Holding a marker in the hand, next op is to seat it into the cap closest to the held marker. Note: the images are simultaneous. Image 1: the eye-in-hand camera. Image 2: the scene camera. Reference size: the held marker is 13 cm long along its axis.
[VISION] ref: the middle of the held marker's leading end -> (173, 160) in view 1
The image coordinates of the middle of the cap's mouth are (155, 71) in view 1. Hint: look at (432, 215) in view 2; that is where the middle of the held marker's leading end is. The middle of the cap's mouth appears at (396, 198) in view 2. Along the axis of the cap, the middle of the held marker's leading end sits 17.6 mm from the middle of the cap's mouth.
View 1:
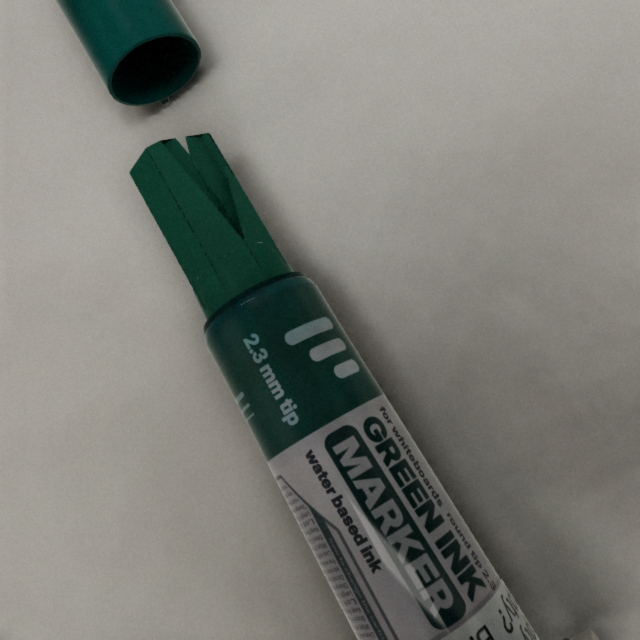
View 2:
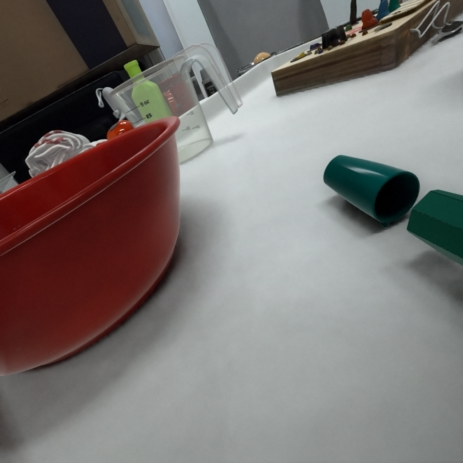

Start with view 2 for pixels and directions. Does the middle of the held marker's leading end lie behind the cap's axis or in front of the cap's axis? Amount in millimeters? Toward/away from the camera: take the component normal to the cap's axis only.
In front, 6 mm

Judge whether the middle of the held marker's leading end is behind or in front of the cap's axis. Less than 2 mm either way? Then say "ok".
In front
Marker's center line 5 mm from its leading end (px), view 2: (450, 222)
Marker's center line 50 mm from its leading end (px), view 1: (322, 422)

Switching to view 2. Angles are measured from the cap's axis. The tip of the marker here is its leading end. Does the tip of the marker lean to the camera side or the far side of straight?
It leans to the far side, by 2.2°.

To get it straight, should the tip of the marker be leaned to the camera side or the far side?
Lean it 2.2° to the camera side.
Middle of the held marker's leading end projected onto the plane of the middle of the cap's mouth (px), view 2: (384, 193)
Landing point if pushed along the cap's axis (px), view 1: (124, 77)
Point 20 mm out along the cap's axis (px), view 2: (453, 224)
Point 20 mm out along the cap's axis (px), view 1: (210, 163)

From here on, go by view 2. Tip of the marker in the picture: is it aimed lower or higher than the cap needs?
lower

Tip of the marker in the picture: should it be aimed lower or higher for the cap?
higher

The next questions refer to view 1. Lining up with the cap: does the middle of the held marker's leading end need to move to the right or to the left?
Right

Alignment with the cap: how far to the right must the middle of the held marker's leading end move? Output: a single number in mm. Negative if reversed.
5
